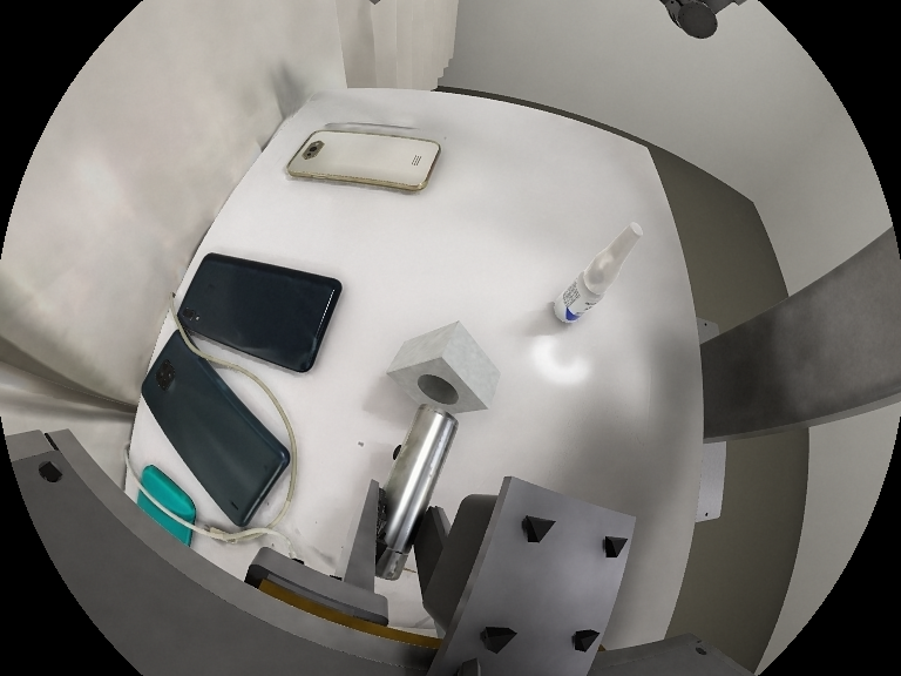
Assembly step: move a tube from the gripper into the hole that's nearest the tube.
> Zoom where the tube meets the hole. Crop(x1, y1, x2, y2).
crop(300, 320, 580, 600)
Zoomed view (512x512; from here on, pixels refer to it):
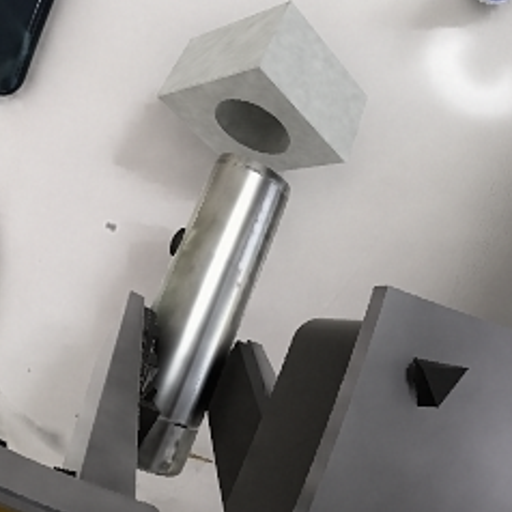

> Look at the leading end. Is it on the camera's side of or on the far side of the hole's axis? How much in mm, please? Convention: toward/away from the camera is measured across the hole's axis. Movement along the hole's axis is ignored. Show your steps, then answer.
Leading end at (255, 174), hole at (252, 128)
Gap along the axis ≈ 14.4 mm
Pushed straight in, it lands at (272, 133)
Its miss has a component of 3.1 px towards the camera
Scale that way ≈ 1.87 px/mm
Offset = 3.1 / 1.87 = 1.7 mm
Answer: camera's side, 1.7 mm

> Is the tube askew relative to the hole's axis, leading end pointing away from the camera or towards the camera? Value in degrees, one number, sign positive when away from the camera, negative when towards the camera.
-9

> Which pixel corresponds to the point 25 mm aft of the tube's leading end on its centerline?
(218, 258)

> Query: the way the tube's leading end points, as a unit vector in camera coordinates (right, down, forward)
[0.36, -0.76, 0.54]
